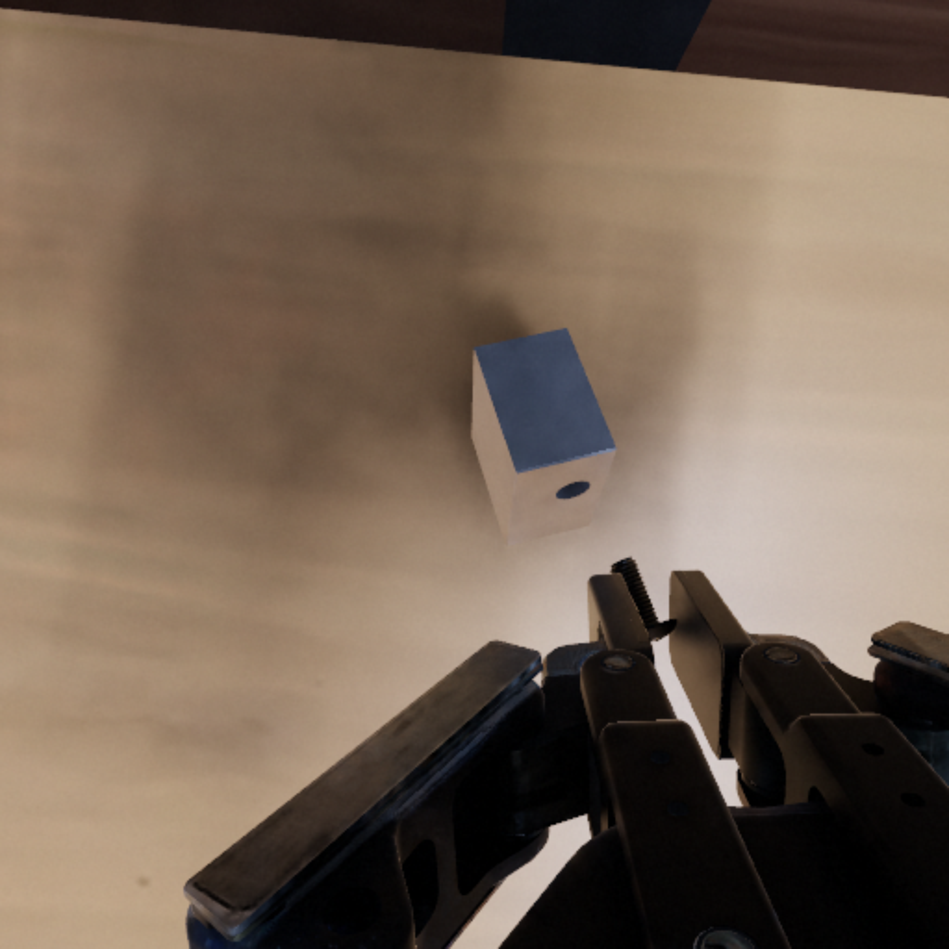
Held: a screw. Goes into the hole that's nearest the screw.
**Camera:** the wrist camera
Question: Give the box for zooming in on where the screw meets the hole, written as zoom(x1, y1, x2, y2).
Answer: zoom(410, 350, 710, 650)
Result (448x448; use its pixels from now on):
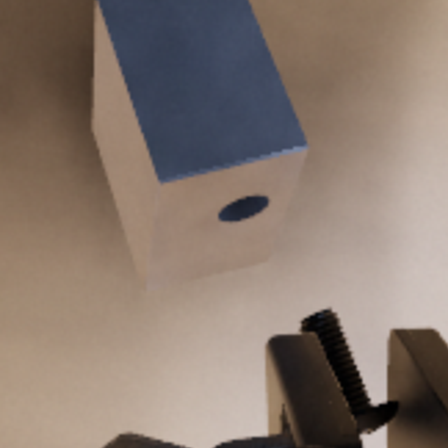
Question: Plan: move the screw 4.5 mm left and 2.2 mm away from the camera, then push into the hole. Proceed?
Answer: Not yet. Tilt the screw's back end 9° towards the camera, pivoting on its leading end. Then make that move, and push it straight in.
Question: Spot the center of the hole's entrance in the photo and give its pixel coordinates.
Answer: (243, 208)
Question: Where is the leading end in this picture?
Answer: (315, 314)
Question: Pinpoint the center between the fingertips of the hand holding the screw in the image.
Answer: (349, 392)
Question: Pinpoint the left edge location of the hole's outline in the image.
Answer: (218, 218)
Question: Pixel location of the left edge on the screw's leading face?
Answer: (295, 321)
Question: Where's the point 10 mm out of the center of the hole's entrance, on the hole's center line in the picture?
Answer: (264, 264)
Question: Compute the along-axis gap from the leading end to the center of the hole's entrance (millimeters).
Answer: 20.8 mm
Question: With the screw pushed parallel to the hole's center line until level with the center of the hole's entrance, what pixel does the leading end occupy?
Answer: (268, 193)
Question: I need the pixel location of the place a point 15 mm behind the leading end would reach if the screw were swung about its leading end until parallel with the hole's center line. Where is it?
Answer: (352, 410)
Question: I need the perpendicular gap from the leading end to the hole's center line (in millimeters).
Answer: 5.0 mm
